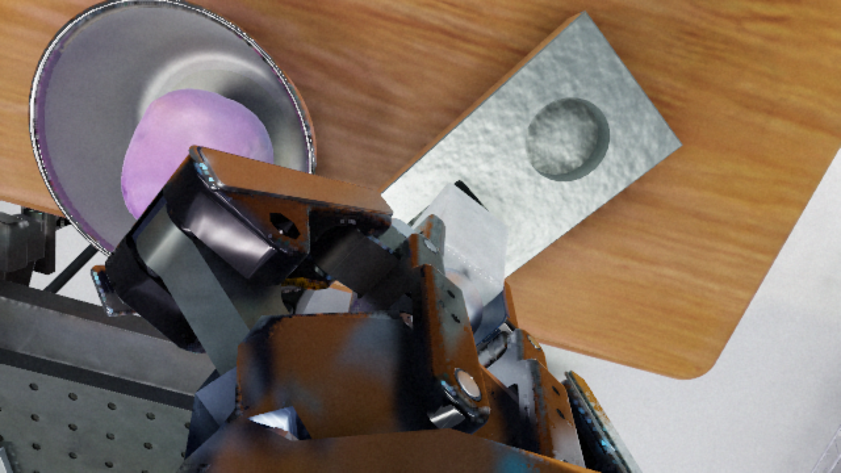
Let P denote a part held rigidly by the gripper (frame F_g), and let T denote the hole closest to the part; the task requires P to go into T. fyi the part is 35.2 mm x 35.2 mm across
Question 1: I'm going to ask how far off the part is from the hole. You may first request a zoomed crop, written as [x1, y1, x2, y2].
[300, 70, 530, 300]
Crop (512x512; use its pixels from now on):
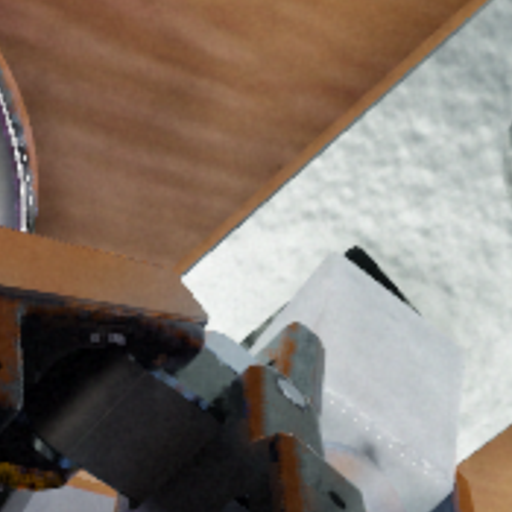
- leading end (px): x=347, y=363
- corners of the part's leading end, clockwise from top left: x=333, y=246, x=469, y=352, x=360, y=470, x=230, y=372
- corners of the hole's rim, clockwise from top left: x=226, y=353, x=357, y=241, x=469, y=369, x=338, y=471
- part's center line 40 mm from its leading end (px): x=333, y=447
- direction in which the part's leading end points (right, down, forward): [0.13, -0.37, 0.92]
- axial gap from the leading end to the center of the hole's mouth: 3.5 mm
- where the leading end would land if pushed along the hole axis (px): x=347, y=357
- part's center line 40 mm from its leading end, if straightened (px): x=351, y=438
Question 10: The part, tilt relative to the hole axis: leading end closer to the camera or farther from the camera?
closer
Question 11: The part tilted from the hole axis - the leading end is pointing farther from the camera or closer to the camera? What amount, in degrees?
closer, 2°
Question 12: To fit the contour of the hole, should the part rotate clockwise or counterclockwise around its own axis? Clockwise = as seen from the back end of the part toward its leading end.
clockwise
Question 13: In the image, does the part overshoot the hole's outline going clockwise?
No.
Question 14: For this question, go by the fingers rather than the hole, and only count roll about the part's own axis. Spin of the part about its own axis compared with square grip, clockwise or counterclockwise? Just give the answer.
counterclockwise
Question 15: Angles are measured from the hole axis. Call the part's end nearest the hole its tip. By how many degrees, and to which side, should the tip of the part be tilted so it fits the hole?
5° to the left
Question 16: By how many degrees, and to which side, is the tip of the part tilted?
5° to the right
